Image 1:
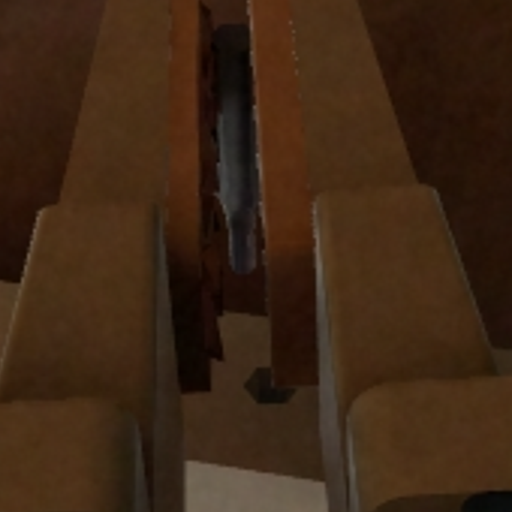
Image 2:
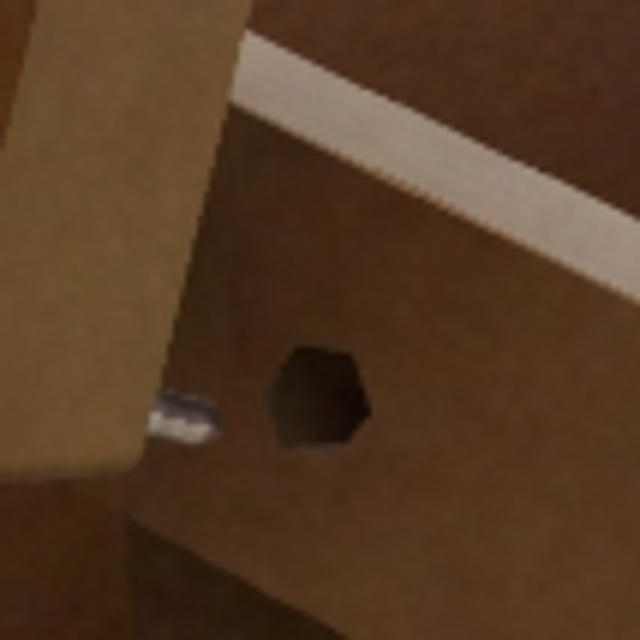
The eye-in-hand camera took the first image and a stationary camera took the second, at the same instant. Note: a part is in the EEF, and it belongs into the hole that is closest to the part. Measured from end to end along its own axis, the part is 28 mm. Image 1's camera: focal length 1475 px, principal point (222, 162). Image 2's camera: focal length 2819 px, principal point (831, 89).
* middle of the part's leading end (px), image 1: (243, 268)
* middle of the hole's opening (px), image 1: (271, 384)
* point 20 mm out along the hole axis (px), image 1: (262, 231)
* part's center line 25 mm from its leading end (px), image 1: (234, 65)
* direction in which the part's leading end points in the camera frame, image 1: [0.04, 0.70, 0.71]
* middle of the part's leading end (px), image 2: (202, 425)
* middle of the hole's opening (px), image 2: (316, 401)
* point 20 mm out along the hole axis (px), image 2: (103, 407)
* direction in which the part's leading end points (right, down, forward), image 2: [0.25, 0.22, 0.94]
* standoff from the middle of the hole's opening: 15.1 mm
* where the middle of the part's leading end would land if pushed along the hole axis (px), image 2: (353, 419)
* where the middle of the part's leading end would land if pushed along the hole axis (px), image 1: (251, 382)
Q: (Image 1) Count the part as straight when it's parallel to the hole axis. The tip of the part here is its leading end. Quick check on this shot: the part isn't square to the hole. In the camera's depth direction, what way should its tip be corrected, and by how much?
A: Toward the camera, 7°
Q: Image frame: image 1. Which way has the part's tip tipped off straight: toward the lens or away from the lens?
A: Away from the lens, by 7°.
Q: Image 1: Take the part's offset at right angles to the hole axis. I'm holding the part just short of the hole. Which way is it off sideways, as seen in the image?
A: Left.
